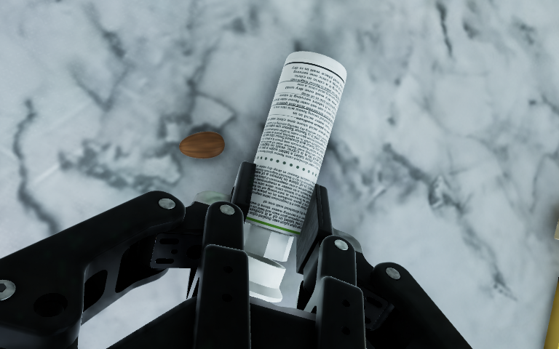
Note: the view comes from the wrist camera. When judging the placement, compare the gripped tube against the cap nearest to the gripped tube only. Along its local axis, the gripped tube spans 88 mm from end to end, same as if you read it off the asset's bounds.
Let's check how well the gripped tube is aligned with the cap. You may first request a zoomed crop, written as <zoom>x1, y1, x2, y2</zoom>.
<zoom>130, 50, 410, 330</zoom>
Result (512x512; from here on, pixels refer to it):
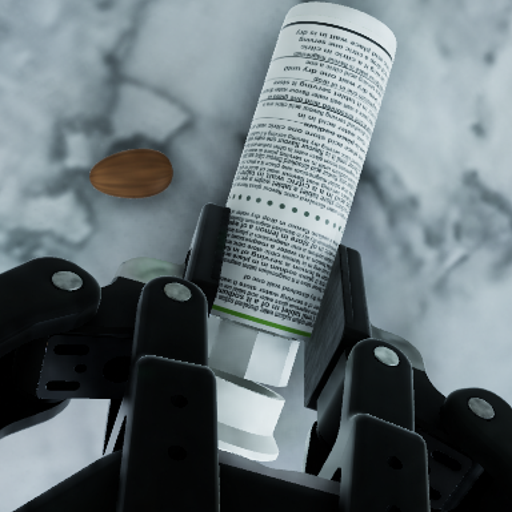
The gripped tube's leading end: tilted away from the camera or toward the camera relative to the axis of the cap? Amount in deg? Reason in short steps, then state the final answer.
If it were straight, the gripped tube would be seen about 85° from end-on
It's seen about 84° from end-on
Its tail end leans 85 - 84 = 1° toward the camera, so its leading end points away from the camera
Answer: 1° away
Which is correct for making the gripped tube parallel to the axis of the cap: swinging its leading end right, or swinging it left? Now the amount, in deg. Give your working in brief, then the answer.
Leading end at [238, 372]
50 mm back along its center line: [299, 172]
If it were straight, that would be at [319, 180]
The difference has a component of 22.0 px left
At about 4.11 px/mm, that's 22.0 / 4.11 = 5.4 mm
Its tail end leans asin(5.4 / 50) = 6° that way, so its leading end points right
Answer: 6° left
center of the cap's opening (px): [228, 375]
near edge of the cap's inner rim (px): [226, 380]
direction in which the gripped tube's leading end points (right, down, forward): [-0.29, 0.95, -0.11]
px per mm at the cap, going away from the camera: 0.4
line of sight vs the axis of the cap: 85°
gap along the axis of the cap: 1.6 mm
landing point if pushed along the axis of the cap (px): [235, 378]
